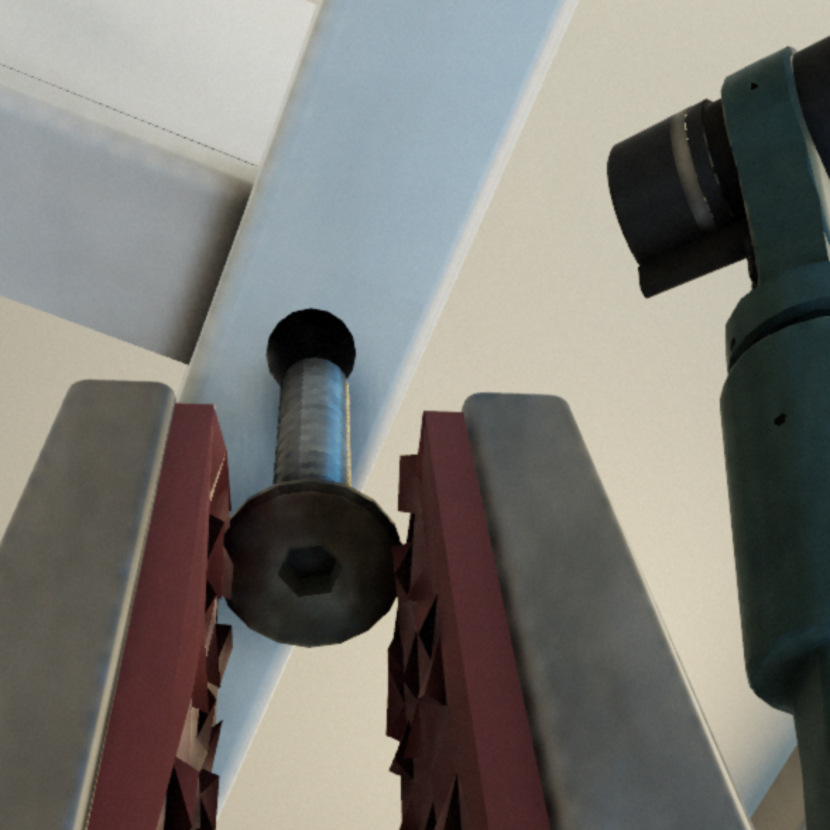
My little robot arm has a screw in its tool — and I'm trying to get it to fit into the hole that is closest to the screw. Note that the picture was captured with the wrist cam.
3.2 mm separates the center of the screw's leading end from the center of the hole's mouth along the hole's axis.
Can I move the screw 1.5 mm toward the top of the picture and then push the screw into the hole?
No. Tilt the screw's back end 6 degrees toward the top of the picture, pivoting on its leading end. Then make that move, and guide it straight in.
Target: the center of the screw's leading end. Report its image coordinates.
[314, 387]
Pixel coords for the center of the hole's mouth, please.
[310, 354]
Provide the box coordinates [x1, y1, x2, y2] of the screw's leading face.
[280, 354, 348, 419]
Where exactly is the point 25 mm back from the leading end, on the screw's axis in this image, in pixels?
[310, 563]
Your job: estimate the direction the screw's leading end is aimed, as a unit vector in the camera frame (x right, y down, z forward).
[0.03, -0.58, 0.82]
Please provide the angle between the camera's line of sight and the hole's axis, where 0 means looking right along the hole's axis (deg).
14 degrees
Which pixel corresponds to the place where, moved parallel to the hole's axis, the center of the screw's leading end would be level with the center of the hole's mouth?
[314, 375]
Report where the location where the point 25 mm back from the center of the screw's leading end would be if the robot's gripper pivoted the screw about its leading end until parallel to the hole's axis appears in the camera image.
[318, 517]
